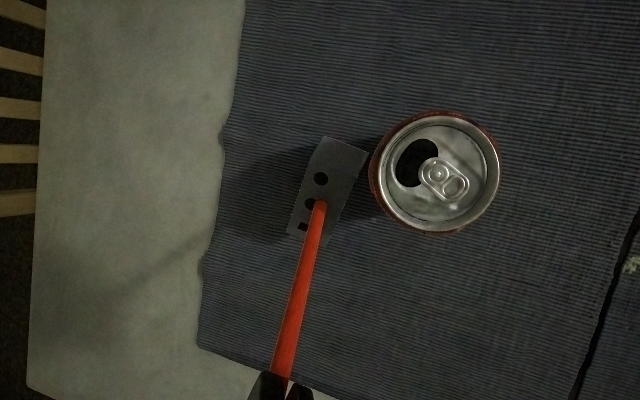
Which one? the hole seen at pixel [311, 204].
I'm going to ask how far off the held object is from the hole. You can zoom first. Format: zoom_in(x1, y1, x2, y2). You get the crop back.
zoom_in(270, 160, 370, 260)
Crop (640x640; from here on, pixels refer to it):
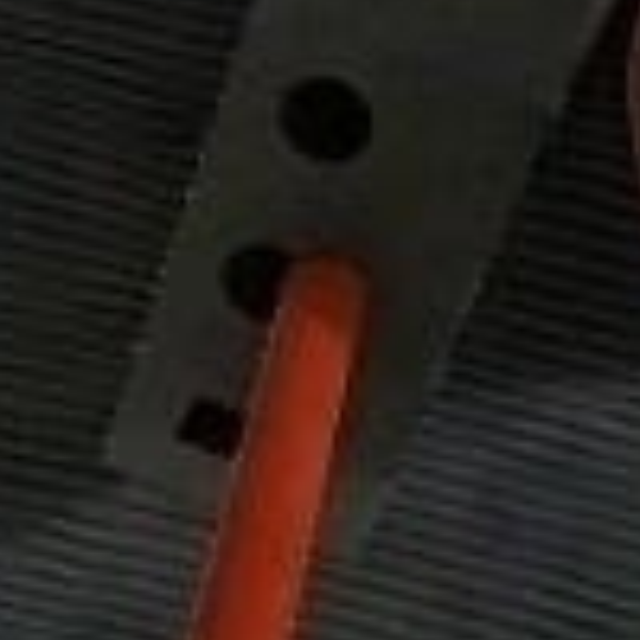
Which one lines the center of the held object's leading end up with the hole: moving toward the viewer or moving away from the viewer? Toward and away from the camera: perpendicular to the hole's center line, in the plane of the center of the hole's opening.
away
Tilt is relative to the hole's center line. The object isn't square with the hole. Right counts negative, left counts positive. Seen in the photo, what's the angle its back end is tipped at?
-5°
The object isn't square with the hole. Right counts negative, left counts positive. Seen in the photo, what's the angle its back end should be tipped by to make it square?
5°
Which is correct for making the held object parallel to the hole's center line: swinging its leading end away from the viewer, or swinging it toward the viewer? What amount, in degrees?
1° away
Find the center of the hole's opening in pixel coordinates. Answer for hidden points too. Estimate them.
[265, 282]
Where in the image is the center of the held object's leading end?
[326, 280]
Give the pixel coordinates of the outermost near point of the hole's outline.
[279, 247]
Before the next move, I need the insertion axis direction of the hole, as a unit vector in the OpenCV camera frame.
[0.22, -0.53, 0.82]
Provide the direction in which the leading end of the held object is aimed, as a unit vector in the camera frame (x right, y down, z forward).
[0.14, -0.57, 0.81]
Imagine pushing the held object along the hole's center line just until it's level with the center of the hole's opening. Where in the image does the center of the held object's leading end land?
[343, 239]
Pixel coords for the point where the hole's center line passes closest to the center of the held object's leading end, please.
[246, 323]
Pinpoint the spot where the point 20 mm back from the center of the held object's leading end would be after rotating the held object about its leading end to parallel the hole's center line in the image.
[279, 394]
